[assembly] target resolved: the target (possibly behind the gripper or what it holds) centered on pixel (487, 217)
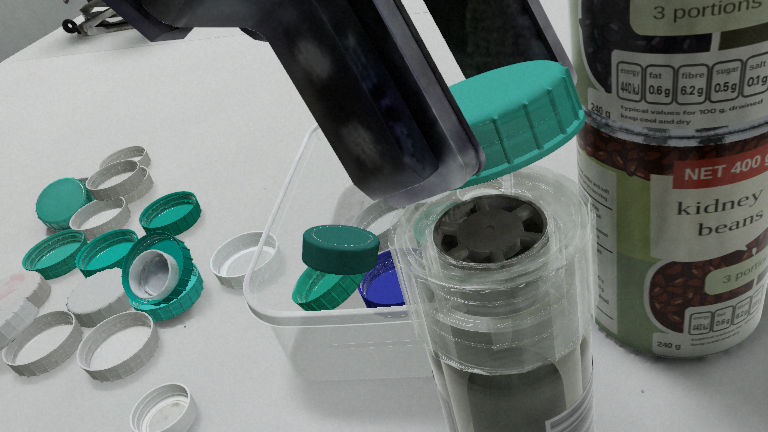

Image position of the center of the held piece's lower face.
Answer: [487, 147]
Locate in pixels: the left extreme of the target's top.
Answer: [386, 232]
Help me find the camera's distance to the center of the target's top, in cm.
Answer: 14.4 cm
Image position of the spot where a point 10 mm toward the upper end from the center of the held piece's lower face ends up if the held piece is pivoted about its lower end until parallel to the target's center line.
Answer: [481, 104]
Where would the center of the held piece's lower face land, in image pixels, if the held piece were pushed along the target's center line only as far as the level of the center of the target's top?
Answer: [497, 218]
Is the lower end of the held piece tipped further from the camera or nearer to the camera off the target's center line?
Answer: Nearer
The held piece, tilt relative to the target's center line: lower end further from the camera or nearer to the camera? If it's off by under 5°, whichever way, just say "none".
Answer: Nearer
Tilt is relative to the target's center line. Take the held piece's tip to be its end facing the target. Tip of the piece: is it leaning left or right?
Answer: Right.
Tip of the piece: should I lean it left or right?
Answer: Left.
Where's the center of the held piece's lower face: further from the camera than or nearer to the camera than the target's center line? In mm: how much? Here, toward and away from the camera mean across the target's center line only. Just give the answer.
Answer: 1 mm nearer
